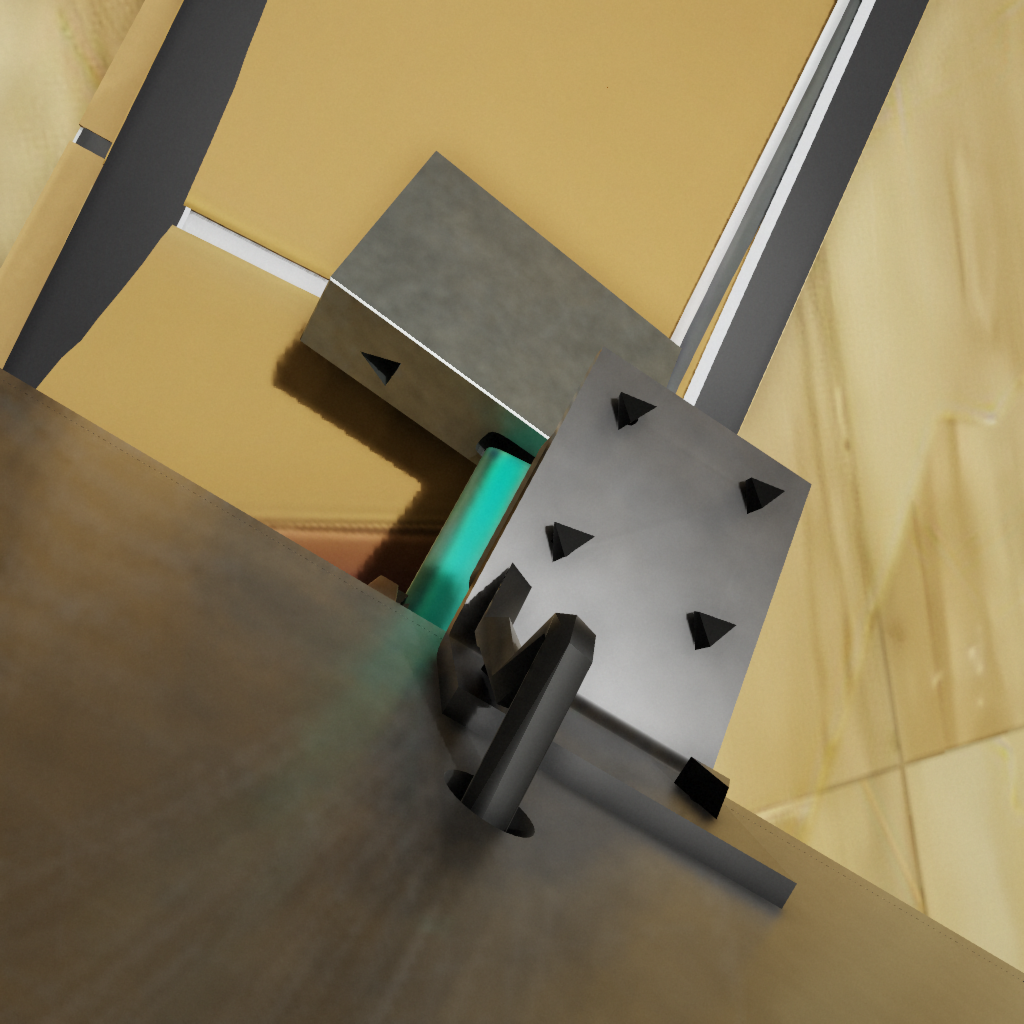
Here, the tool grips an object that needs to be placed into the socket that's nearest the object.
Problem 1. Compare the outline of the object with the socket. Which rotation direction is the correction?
Clockwise
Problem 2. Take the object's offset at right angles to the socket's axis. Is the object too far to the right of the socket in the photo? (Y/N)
Y
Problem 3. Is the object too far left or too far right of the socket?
right
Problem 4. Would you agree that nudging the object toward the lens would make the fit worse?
No
